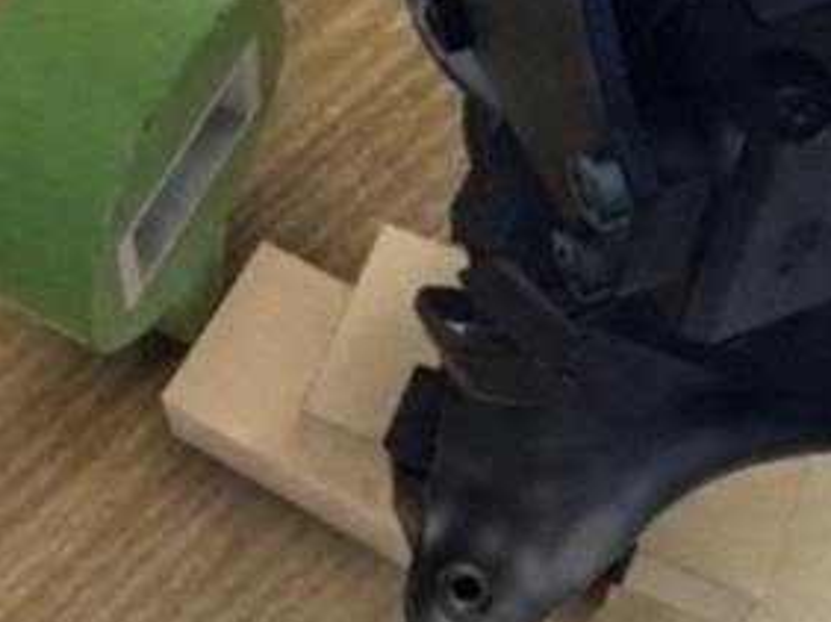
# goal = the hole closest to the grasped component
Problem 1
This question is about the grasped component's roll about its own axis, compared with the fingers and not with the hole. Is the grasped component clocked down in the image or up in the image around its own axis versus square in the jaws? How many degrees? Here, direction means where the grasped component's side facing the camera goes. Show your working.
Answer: Across its leading end, its midline runs from (298, 431) to (382, 244)
Square in the fingers, that would run from (298, 430) to (381, 245)
So it's rolled about 1° down in the image
Answer: 1 degree down
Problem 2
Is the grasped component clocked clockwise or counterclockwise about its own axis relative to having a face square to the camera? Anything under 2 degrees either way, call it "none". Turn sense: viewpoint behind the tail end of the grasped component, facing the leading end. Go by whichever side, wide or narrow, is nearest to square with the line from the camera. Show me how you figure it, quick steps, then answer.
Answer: Across its leading end, its midline runs from (298, 431) to (382, 244)
Square to the camera, that would run from (302, 438) to (380, 233)
So it's rolled about 21° clockwise
Answer: clockwise
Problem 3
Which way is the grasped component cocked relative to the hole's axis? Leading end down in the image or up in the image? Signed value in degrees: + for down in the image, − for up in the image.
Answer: +5
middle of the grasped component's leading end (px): (341, 335)
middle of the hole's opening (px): (192, 173)
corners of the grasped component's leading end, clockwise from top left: (383, 220), (381, 266), (299, 450), (297, 411)
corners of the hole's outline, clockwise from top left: (243, 59), (247, 118), (140, 286), (132, 233)
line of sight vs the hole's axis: 74 degrees
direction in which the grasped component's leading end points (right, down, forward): [-0.89, -0.33, 0.32]
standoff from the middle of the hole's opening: 29.1 mm
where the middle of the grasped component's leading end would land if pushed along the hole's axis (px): (154, 243)
